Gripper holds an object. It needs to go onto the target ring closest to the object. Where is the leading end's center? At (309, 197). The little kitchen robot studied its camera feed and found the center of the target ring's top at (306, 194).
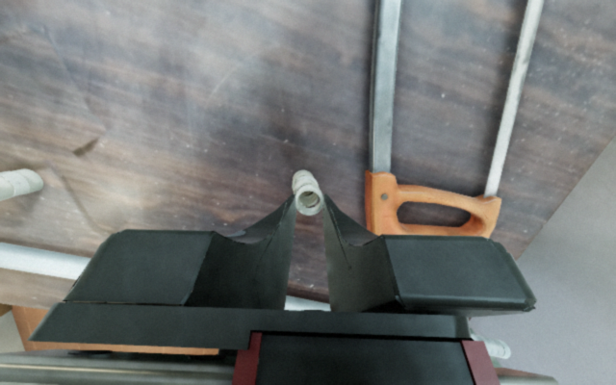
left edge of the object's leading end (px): (295, 198)
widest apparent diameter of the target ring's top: 26 px
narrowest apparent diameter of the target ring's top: 24 px
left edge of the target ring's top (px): (293, 196)
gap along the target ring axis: 5.0 mm
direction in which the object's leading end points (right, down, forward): [0.04, -0.30, 0.95]
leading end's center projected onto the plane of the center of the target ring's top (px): (309, 195)
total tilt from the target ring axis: 6°
